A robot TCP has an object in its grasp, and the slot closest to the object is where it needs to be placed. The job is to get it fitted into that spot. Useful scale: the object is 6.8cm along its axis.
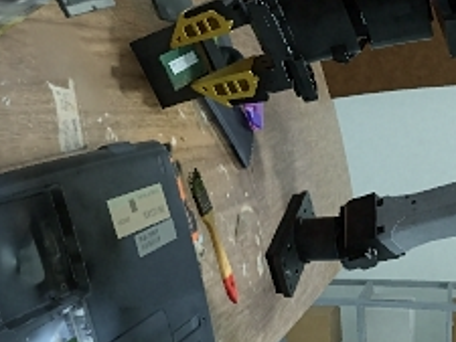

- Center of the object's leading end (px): (200, 56)
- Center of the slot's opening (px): (202, 55)
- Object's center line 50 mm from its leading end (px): (176, 68)
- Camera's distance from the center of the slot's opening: 46.6 cm
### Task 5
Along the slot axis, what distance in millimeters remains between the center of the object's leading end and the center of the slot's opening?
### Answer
Unclear from this far: probably 0 to 35 mm. A closer look would settle it.
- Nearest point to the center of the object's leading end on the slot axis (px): (201, 56)
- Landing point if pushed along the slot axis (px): (200, 56)
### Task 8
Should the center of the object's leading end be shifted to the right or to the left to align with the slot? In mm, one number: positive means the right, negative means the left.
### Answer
1.5
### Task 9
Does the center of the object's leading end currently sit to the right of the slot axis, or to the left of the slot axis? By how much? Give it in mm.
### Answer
Left, 1.5 mm
